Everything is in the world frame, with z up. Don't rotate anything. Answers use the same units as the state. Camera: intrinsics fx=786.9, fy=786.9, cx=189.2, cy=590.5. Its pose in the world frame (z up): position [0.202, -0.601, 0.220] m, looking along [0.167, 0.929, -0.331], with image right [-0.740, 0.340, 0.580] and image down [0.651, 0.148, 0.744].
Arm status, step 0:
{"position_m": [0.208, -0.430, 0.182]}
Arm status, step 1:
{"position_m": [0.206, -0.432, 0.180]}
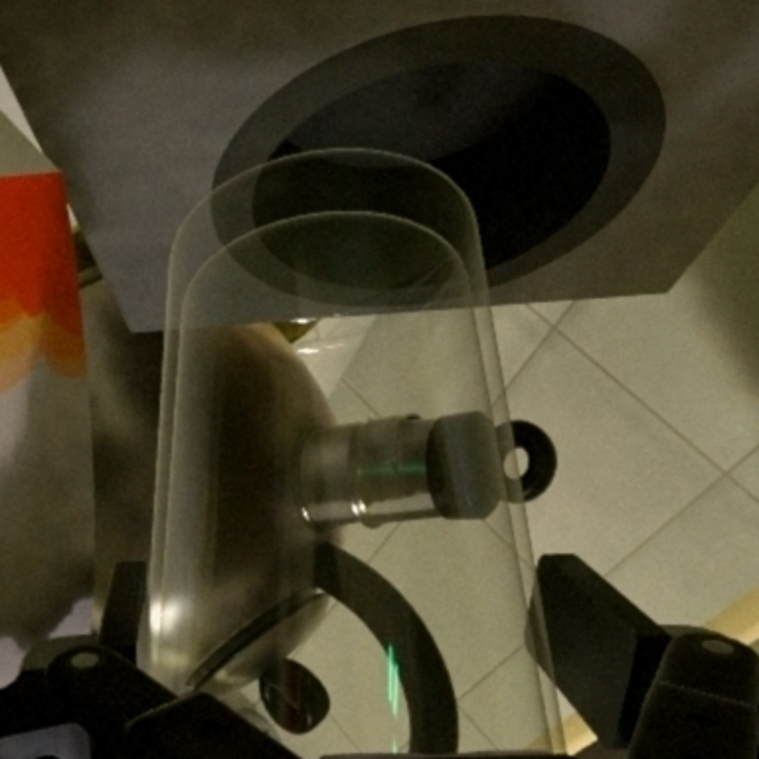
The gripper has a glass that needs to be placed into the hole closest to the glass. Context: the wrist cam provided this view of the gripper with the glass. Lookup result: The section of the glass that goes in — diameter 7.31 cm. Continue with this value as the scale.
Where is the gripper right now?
[0.206, -0.432, 0.180]
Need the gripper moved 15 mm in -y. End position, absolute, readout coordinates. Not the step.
[0.206, -0.447, 0.180]
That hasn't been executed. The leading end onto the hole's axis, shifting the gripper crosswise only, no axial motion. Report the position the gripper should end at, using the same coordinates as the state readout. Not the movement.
[0.188, -0.432, 0.194]
